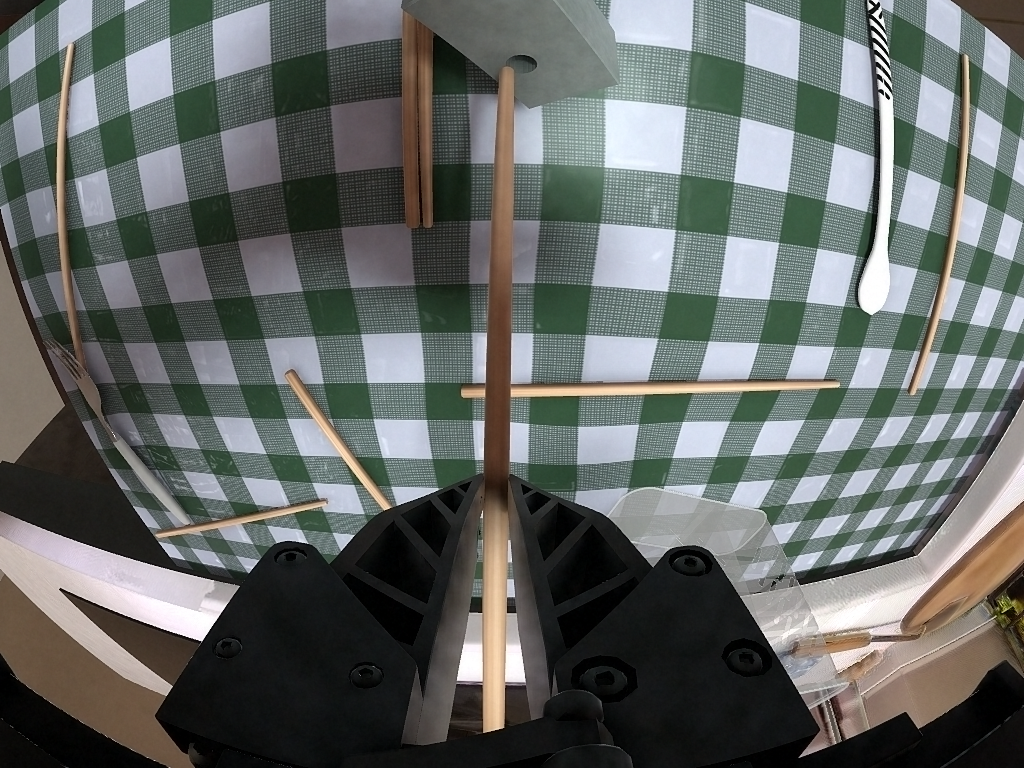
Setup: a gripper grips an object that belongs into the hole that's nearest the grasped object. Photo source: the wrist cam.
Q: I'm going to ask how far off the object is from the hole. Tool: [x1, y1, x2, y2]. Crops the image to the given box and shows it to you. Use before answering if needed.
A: [450, 40, 560, 150]
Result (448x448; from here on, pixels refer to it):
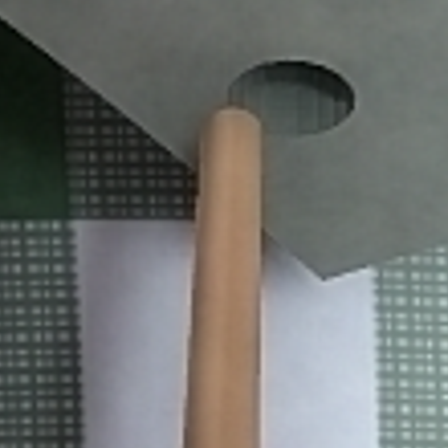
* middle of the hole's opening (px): (290, 99)
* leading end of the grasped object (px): (232, 118)
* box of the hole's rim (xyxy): [227, 60, 354, 136]
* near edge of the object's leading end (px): (232, 100)
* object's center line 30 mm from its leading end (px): (221, 440)
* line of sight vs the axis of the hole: 50.1°
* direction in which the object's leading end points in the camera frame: [0.02, -1.00, 0.03]
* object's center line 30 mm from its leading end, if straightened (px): (220, 446)
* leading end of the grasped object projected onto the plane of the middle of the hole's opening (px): (232, 96)

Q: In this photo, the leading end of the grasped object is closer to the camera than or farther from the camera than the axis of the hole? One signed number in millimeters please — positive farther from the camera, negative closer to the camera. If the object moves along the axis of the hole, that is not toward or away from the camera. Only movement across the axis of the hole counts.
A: -0.2

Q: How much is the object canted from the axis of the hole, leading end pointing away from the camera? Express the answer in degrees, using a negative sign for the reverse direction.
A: 1.8
